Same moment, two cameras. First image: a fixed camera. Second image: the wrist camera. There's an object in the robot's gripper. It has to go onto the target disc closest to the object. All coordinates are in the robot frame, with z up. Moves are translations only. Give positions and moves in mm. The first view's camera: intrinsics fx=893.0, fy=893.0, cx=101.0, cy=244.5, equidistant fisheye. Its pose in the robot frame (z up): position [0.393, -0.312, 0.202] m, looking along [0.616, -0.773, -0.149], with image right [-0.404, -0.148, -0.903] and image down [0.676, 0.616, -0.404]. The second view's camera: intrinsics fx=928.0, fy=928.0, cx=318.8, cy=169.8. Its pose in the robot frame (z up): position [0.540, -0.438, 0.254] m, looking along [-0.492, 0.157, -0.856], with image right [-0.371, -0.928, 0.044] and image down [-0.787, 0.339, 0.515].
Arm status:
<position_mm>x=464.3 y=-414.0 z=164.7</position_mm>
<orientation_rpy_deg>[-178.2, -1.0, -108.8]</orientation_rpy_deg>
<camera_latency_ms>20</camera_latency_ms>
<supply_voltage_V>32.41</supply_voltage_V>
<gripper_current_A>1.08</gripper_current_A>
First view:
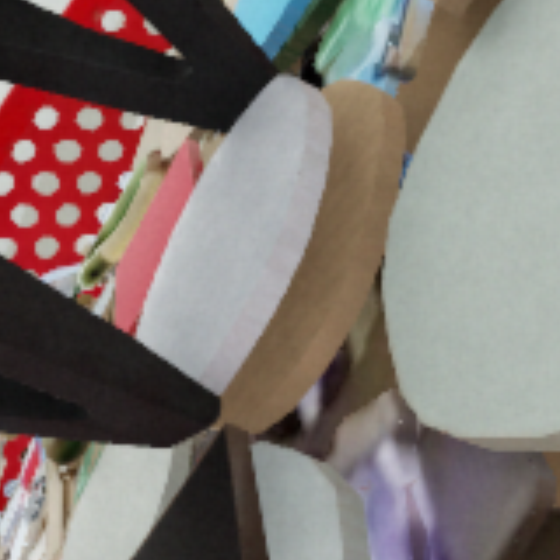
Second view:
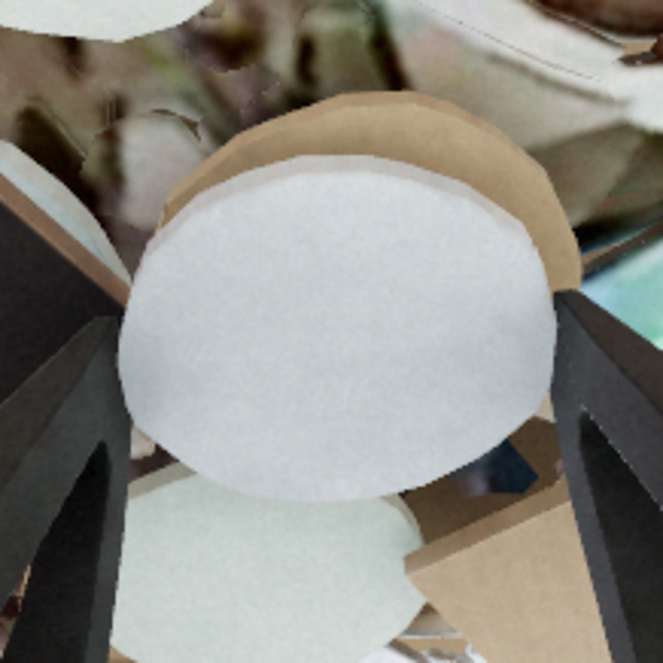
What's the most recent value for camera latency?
20 ms

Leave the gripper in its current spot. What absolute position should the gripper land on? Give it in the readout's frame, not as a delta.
x=464.3 y=-414.0 z=164.7
